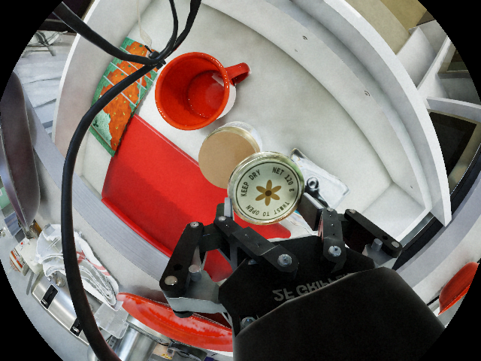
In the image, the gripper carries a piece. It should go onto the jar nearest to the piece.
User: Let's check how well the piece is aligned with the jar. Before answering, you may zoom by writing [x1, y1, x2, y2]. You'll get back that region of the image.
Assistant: [140, 50, 360, 270]
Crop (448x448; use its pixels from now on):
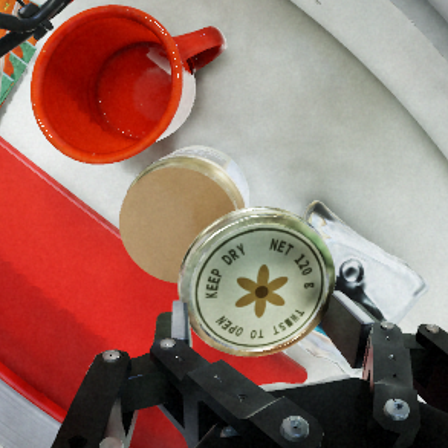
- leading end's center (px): (257, 284)
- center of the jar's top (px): (176, 228)
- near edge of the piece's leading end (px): (281, 208)
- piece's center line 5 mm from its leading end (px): (260, 288)
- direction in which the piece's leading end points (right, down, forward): [-0.07, -0.38, 0.92]
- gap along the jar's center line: 31.6 mm
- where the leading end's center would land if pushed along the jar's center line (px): (257, 257)
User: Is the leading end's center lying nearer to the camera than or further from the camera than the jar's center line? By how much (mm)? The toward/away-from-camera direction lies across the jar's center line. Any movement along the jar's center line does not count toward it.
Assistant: further, 3.1 mm
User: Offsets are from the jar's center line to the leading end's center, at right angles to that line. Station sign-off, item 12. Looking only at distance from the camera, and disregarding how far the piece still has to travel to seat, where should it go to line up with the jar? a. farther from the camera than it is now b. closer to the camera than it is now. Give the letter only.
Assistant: b
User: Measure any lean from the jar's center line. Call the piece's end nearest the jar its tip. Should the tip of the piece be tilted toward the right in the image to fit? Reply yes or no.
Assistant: yes
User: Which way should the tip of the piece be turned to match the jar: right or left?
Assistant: Right
